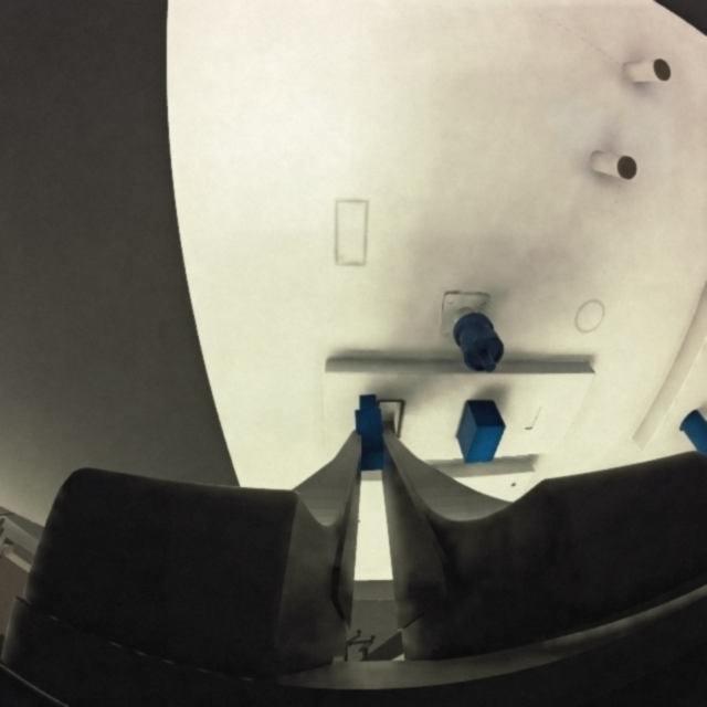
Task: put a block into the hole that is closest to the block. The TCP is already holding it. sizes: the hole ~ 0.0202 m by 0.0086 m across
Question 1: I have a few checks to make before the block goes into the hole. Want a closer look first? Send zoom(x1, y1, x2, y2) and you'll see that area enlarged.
zoom(320, 350, 460, 490)
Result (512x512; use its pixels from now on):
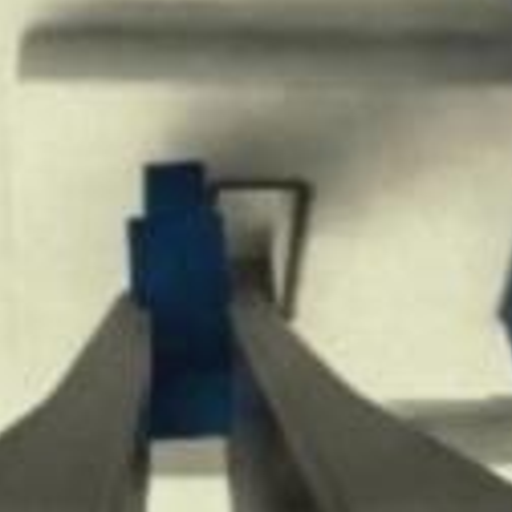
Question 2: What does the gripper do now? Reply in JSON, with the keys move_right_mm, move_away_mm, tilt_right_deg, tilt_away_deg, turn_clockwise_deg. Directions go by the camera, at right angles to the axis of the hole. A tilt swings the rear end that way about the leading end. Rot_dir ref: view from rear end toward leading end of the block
{"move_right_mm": 7.2, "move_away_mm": 6.5, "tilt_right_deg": 1, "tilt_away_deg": 1, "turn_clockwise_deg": 8}
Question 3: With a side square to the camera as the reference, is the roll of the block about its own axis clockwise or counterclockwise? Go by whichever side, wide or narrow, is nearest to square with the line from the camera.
counterclockwise
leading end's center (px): (181, 224)
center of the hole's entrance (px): (251, 258)
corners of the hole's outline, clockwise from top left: (218, 190), (299, 190), (280, 320), (206, 320)
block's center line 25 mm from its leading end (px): (188, 400)
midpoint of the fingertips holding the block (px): (181, 318)
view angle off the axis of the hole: 44 degrees
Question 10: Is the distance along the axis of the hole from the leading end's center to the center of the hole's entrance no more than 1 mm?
yes
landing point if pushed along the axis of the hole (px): (181, 222)
